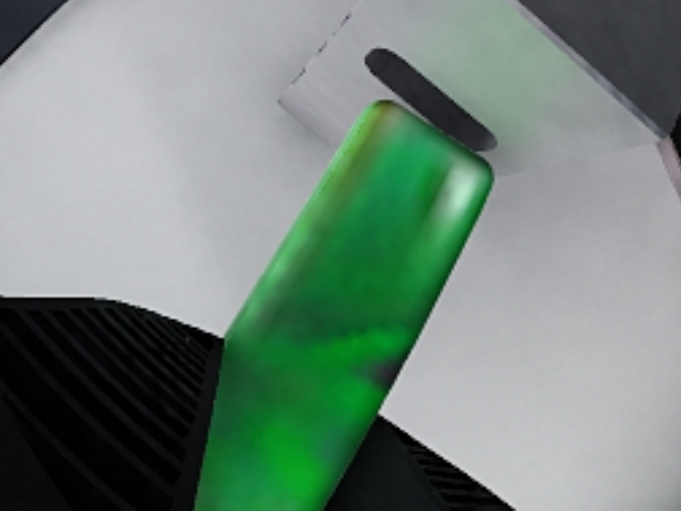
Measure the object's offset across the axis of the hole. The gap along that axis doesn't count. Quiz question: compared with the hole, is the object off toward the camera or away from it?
Away from it
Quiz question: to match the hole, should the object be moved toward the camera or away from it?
Toward it
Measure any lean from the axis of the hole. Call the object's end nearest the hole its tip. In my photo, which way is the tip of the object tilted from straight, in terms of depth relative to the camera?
Away from the camera
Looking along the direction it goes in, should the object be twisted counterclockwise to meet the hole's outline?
No.
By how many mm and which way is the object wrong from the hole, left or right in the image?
3.4 mm right
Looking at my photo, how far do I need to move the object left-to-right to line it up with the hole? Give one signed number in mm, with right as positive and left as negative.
-3.4 mm
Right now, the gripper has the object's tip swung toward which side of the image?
Left
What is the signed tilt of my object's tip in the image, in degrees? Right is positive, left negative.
-5.1°
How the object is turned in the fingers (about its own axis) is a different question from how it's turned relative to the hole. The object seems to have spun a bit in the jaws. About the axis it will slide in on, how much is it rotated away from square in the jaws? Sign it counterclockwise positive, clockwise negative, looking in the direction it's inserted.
6.9°
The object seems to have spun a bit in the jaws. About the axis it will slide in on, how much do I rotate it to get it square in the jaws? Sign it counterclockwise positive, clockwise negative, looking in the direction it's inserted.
-6.9°
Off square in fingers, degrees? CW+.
-6.9°
